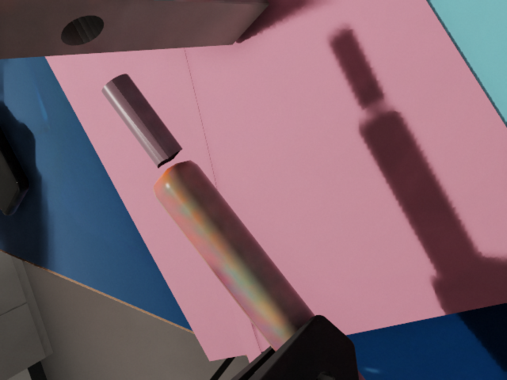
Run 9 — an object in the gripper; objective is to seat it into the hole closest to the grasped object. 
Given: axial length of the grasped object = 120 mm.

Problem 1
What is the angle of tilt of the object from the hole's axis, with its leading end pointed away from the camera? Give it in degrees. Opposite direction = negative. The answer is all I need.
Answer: -5

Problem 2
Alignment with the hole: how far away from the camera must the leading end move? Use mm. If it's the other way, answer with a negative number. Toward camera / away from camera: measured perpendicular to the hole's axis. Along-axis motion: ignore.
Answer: -7.4

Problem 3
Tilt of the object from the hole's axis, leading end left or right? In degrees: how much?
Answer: Left, 9°
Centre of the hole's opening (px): (82, 31)
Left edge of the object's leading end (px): (101, 92)
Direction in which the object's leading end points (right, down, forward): [-0.61, -0.79, -0.01]
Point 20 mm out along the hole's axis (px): (118, 94)
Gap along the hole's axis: 13.5 mm
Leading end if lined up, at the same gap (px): (106, 73)
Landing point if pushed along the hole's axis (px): (92, 43)
